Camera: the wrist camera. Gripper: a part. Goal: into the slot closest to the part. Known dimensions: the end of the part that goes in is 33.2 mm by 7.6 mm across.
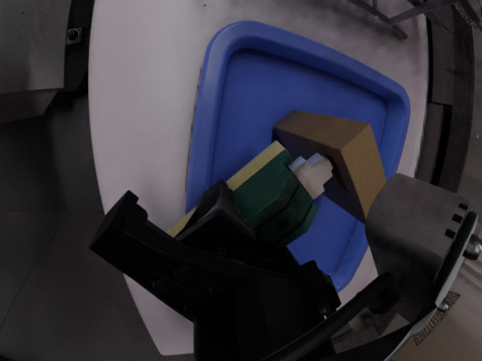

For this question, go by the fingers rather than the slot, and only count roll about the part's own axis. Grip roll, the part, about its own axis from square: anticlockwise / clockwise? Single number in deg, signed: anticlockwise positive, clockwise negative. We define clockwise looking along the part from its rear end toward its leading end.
-5

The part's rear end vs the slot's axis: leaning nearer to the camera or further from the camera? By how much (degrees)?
Further, 10 degrees

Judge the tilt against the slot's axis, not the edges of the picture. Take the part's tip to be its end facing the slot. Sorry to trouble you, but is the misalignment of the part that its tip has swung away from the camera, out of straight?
No

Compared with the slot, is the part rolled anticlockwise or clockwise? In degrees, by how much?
Clockwise, 7 degrees

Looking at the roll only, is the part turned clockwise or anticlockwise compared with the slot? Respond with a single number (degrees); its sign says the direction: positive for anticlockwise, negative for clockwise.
-7

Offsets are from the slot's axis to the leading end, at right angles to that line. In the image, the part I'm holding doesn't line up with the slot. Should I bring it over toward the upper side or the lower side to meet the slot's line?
lower

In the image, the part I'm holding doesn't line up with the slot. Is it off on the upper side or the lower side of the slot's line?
upper

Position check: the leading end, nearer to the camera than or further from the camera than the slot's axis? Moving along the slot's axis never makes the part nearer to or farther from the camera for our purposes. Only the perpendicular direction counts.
Nearer

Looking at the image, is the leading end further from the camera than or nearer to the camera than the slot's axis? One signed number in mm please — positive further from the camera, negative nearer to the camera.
-10.5

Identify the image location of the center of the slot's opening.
(337, 174)

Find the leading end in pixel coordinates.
(328, 161)

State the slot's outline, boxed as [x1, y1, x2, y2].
[324, 153, 348, 193]

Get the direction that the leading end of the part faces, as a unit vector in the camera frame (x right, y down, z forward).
[0.76, -0.62, -0.17]

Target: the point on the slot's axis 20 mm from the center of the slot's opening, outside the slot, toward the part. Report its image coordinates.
(317, 192)
